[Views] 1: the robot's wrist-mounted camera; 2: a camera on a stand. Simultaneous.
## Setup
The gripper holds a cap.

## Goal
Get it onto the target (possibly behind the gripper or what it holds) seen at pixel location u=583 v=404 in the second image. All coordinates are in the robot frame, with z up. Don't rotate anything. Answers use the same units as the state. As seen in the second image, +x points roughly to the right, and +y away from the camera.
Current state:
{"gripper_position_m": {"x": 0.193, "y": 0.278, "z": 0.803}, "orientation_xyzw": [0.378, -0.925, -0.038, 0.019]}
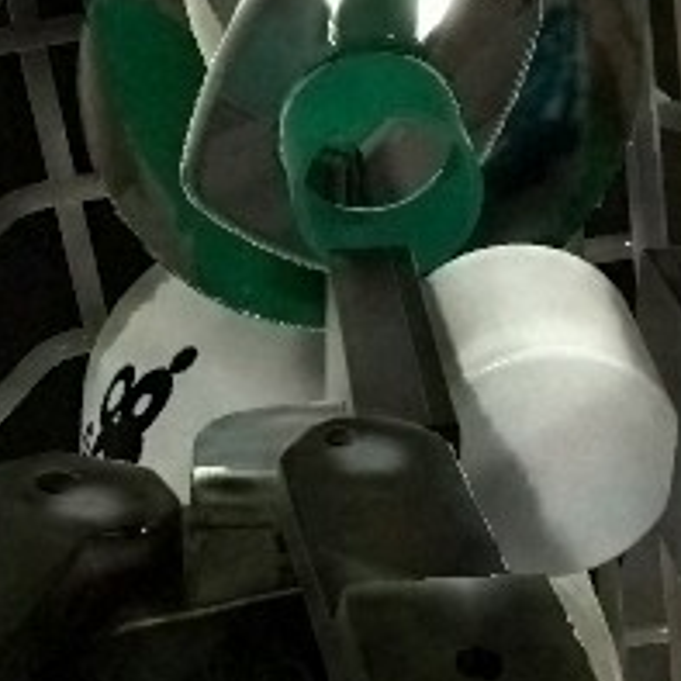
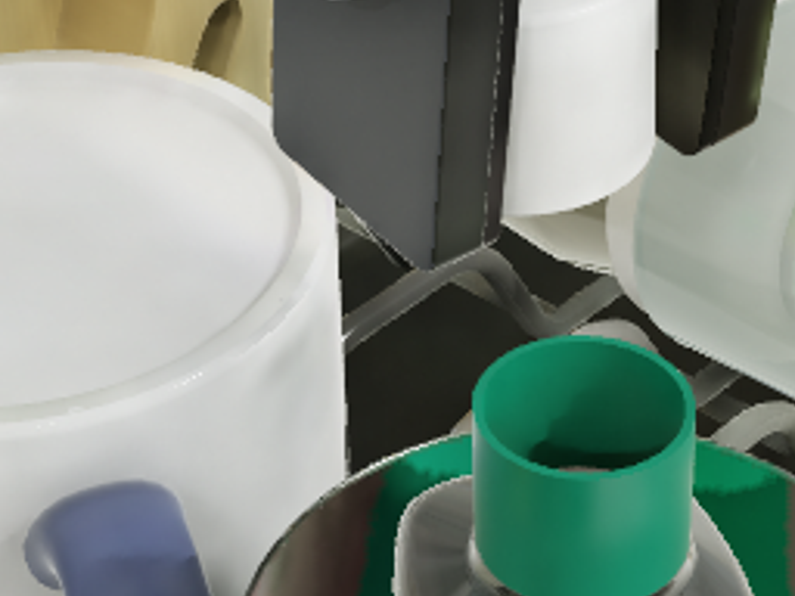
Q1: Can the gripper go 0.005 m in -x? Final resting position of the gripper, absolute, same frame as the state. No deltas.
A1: {"x": 0.188, "y": 0.278, "z": 0.803}
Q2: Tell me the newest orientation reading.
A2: [0.378, -0.925, -0.038, 0.019]
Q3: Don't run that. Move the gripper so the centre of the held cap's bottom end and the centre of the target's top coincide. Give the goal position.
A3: {"x": 0.199, "y": 0.282, "z": 0.771}
